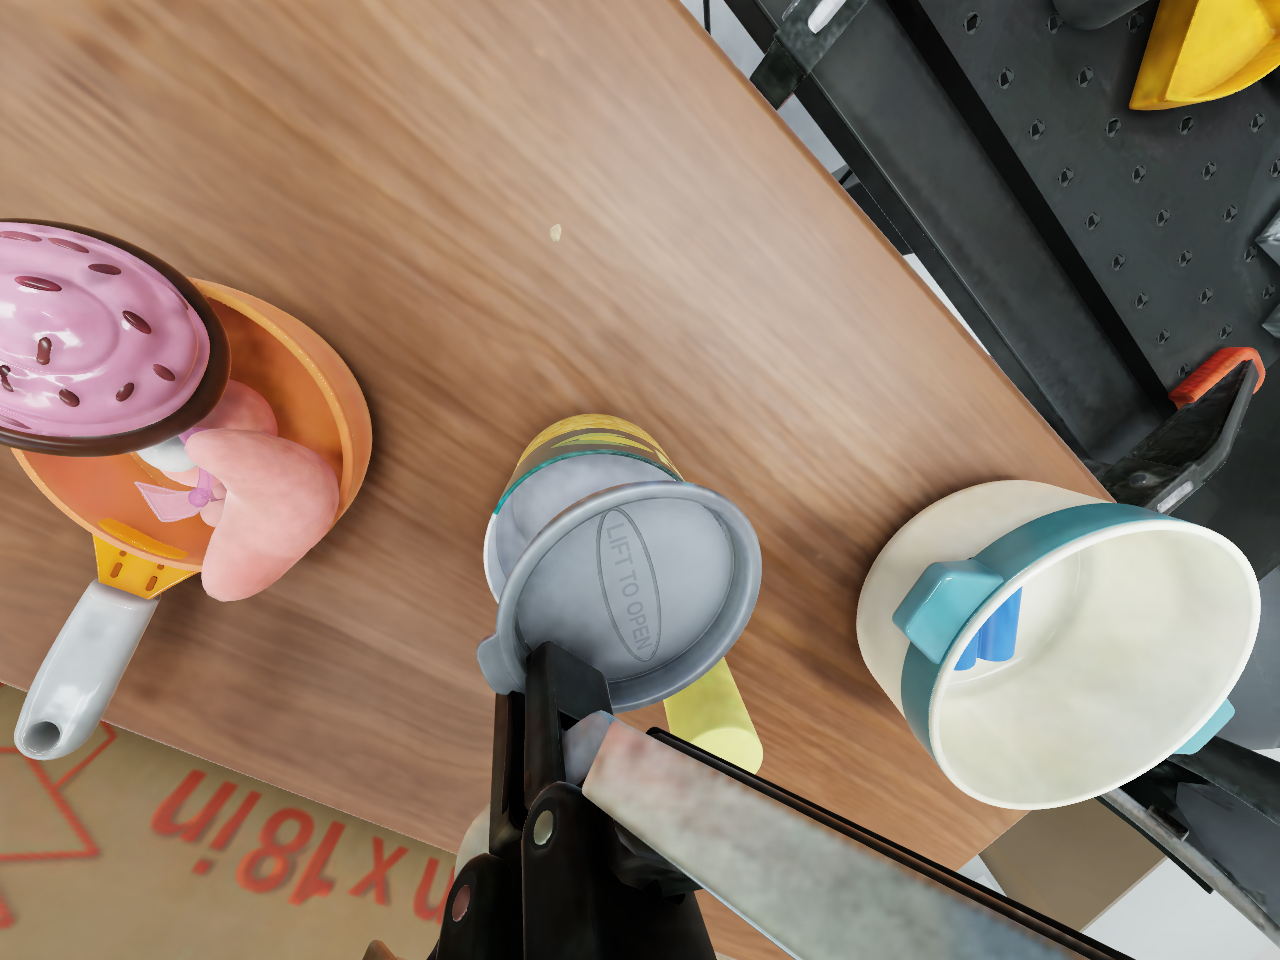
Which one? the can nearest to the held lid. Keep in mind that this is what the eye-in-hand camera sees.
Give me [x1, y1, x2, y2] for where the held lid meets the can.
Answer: [300, 330, 840, 870]
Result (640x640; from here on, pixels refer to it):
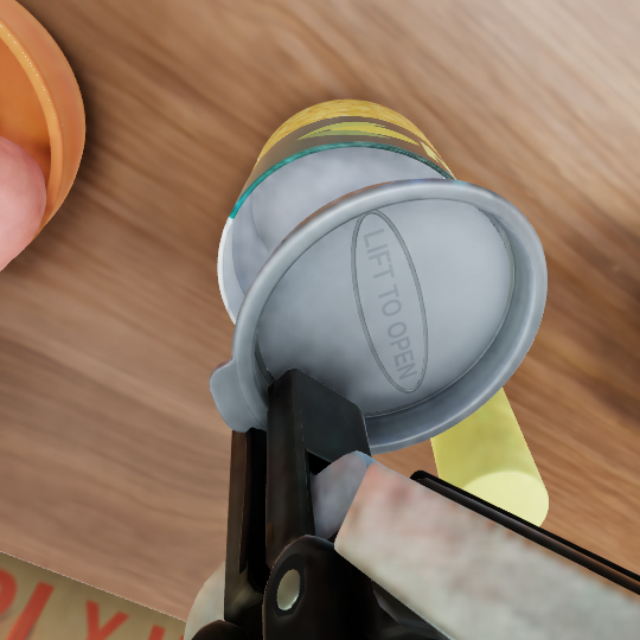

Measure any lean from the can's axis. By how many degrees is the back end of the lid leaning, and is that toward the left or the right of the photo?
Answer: 12°, toward the right.

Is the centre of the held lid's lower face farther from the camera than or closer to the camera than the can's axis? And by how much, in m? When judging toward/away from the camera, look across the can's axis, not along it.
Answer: 0.001 m farther

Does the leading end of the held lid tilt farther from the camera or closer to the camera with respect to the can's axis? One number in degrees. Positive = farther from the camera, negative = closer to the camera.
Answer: -6

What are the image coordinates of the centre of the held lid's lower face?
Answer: (391, 306)

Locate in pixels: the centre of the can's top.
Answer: (355, 270)

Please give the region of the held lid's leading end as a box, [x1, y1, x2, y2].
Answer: [247, 177, 515, 416]

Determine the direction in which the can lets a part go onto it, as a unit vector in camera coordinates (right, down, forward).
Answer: [-0.12, -0.31, 0.94]

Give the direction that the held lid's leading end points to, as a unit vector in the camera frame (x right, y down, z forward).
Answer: [-0.32, -0.38, 0.87]

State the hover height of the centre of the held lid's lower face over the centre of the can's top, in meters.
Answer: 0.016

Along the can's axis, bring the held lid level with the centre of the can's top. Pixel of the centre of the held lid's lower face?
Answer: (385, 270)

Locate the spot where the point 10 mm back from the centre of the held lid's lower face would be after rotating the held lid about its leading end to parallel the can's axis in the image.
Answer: (396, 333)

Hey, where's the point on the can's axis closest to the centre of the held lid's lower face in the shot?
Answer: (358, 307)

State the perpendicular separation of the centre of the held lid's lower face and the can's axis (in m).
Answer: 0.007
